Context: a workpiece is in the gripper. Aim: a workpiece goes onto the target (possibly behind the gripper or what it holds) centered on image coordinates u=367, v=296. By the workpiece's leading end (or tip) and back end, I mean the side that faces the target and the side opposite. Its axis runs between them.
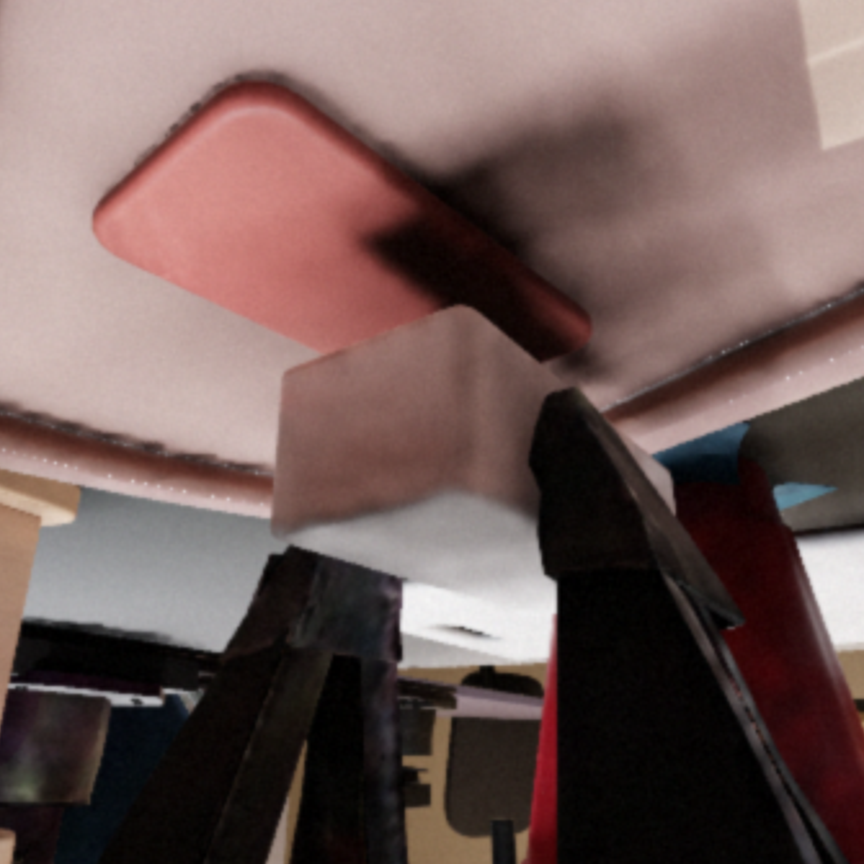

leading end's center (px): (503, 420)
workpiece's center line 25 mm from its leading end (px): (510, 572)
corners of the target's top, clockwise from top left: (69, 240), (248, 79), (610, 343), (428, 408)
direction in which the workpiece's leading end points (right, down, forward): [0.00, -0.93, 0.37]
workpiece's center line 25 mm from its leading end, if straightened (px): (507, 573)
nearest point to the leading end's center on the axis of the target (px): (362, 394)
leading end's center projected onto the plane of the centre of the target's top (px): (500, 328)
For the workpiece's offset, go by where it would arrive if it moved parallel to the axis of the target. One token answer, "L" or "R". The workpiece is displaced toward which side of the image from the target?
R
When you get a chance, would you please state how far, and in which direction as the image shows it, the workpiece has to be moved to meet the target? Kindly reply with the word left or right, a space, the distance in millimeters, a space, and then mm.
left 22.1 mm
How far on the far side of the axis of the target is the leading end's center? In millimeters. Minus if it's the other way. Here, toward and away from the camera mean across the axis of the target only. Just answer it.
9.8
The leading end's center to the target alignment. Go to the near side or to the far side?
near side
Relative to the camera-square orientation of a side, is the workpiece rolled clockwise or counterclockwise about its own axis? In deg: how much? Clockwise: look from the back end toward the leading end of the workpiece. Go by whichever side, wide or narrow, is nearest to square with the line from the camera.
counterclockwise, 29°
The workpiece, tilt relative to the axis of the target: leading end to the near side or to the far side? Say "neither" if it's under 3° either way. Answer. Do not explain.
neither
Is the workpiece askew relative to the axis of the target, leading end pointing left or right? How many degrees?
left, 1°
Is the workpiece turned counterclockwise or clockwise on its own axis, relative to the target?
clockwise
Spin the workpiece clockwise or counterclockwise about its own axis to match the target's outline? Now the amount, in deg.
counterclockwise, 7°
